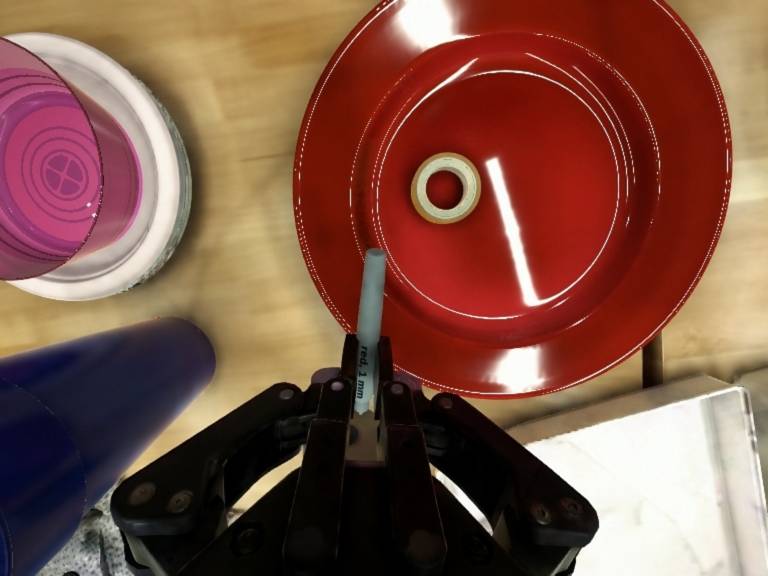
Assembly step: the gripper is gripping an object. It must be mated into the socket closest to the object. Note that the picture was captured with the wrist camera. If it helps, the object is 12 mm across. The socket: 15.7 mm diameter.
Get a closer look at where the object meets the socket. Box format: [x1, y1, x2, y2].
[290, 320, 440, 470]
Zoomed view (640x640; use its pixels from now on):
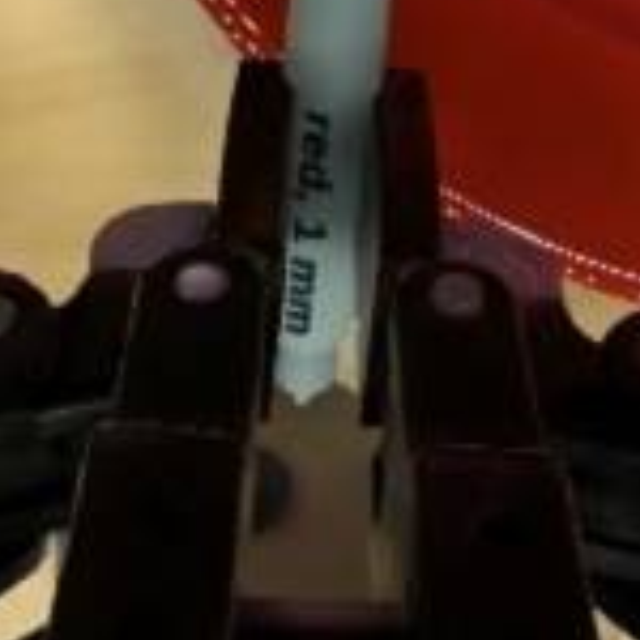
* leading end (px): (300, 401)
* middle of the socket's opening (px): (236, 489)
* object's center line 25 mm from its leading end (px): (313, 270)
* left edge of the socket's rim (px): (179, 487)
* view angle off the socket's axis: 40°
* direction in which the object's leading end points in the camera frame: [-0.10, 0.85, 0.51]
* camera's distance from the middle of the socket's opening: 21.8 cm
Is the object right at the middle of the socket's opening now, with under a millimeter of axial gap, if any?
no
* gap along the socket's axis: 13 mm
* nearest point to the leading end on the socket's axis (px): (240, 419)
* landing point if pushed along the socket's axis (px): (296, 469)
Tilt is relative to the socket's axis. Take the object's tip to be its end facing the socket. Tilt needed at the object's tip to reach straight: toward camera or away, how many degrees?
Toward, 4°
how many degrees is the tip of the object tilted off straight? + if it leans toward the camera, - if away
-4°
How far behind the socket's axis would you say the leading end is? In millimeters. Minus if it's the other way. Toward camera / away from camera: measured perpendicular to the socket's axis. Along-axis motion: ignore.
4
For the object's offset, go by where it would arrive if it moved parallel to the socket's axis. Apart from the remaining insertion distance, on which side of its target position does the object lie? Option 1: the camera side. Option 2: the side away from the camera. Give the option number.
2
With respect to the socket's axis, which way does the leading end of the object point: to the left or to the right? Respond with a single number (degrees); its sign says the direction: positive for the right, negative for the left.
-1
